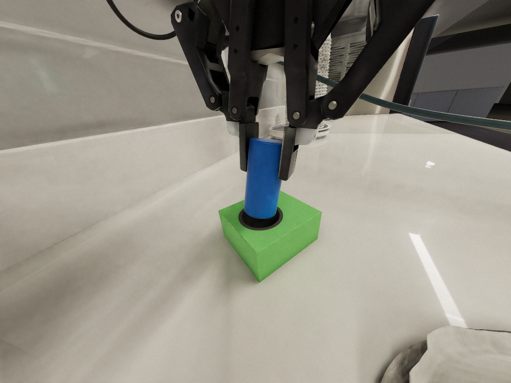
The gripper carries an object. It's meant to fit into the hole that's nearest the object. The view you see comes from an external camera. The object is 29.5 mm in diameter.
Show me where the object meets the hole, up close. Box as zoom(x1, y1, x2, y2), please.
zoom(190, 110, 340, 260)
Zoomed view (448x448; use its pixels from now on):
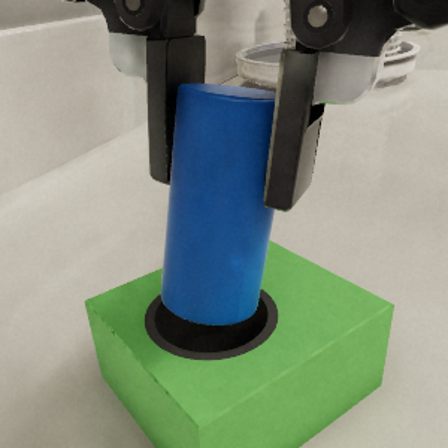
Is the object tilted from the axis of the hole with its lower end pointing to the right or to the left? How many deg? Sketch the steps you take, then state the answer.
Lower end at (208, 299)
50 mm back along its center line: (230, 134)
If it were straight, that would be at (197, 138)
The difference has a component of 34.5 px to the right
At about 3.9 px/mm, that's 34.5 / 3.9 = 8.8 mm
Its upper end leans asin(8.8 / 50) = 10° that way, so its lower end points to the left
Answer: 10 degrees left
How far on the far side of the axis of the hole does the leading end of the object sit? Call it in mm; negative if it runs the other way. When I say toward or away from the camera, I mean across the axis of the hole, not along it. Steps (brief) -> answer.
Lower end at (208, 299), hole at (210, 313)
Gap along the axis ≈ 5.2 mm
Pushed straight in, it lands at (209, 313)
Its miss has a component of 0.2 px further from the camera
Scale that way ≈ 2.0 px/mm
Offset = 0.2 / 2.0 = 0.1 mm
Answer: 0.1
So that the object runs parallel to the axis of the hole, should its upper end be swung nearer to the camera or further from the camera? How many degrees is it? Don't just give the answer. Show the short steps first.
If it were straight, the object would be seen about 54° from end-on
It's seen about 60° from end-on
Its upper end leans 60 - 54 = 6° further from the camera, so its lower end points nearer to the camera
Answer: 6 degrees nearer
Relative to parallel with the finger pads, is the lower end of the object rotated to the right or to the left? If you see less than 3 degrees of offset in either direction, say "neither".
neither
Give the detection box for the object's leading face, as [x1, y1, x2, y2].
[160, 276, 256, 327]
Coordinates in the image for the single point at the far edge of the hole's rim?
(208, 281)
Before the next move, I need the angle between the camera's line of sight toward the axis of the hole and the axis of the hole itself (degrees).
52
